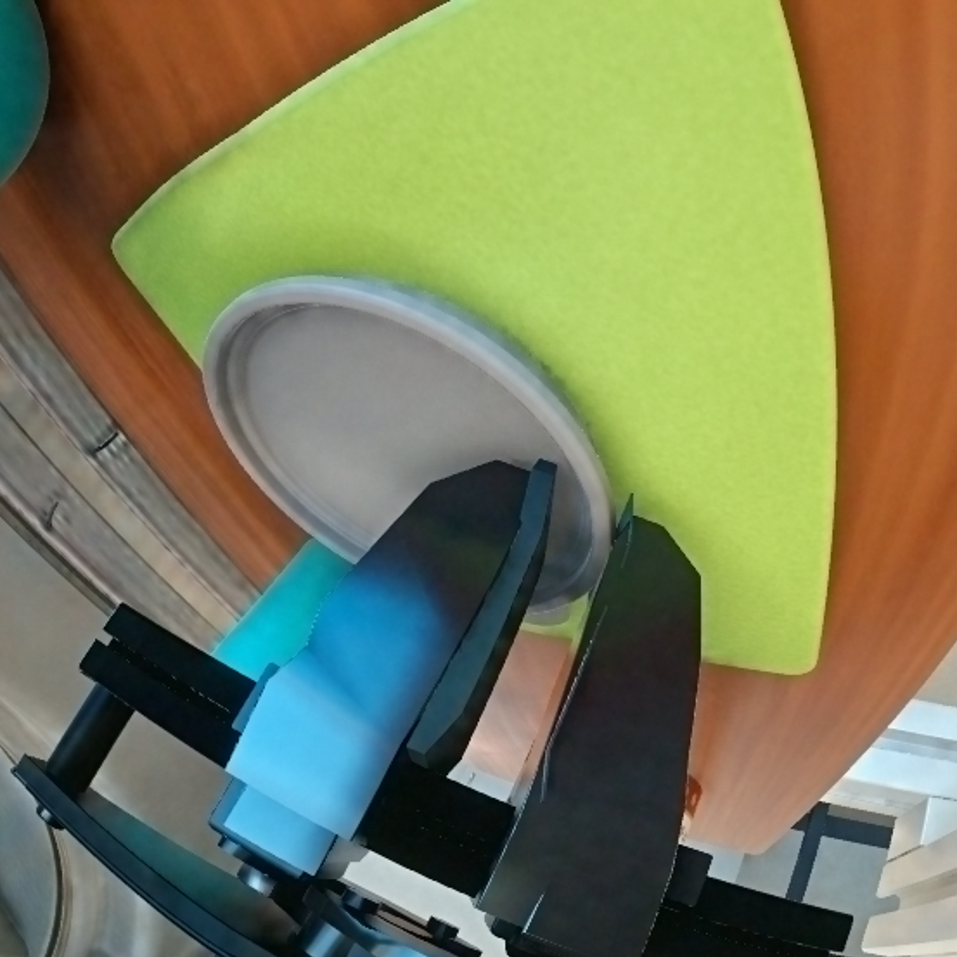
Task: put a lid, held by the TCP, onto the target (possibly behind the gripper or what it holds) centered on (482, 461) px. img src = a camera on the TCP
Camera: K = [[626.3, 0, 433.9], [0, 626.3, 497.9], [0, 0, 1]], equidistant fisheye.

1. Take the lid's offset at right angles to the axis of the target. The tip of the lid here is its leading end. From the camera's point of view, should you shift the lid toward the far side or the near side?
The near side
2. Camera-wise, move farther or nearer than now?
Nearer
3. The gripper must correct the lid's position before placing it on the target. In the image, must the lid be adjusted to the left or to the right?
To the right
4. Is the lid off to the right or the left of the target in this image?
The left
